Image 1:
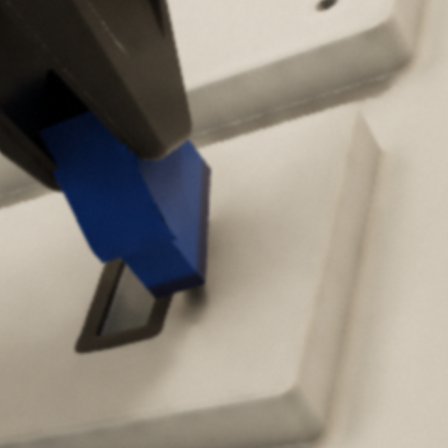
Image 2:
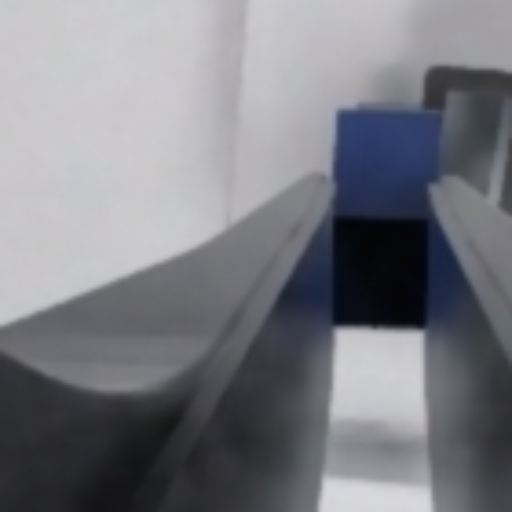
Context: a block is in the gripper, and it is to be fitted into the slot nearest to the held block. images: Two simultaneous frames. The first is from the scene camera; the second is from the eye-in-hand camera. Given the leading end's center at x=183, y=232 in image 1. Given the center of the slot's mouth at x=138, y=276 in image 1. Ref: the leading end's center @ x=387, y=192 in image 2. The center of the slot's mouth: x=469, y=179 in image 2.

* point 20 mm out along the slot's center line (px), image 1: x=57, y=158
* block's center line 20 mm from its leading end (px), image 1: x=100, y=125
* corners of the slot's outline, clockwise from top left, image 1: x=130, y=231, x=181, y=218, x=147, y=325, x=93, y=337
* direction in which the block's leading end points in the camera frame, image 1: [0.59, 0.55, 0.59]
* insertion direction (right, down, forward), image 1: [0.56, 0.67, 0.48]
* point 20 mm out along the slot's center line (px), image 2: x=480, y=269
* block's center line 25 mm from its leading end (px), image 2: x=383, y=269
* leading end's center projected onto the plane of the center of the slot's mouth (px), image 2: x=387, y=174
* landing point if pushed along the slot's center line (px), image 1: x=200, y=258
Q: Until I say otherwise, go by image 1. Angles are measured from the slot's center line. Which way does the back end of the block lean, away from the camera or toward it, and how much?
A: Toward the camera, 9 degrees.
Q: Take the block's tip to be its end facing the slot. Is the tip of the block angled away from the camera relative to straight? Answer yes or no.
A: yes
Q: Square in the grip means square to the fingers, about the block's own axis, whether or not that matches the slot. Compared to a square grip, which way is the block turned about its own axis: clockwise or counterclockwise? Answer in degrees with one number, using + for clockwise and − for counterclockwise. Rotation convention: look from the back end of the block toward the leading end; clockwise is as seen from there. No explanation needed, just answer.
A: 0
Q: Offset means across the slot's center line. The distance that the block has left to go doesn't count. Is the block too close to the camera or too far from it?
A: Too close
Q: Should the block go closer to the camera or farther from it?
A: Farther
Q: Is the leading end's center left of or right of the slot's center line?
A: right
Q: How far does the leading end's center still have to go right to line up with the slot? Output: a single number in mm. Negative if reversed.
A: -7.4
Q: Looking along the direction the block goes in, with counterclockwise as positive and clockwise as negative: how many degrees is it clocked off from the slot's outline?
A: 6°
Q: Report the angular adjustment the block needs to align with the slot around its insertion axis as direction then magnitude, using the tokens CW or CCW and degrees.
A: CW 6
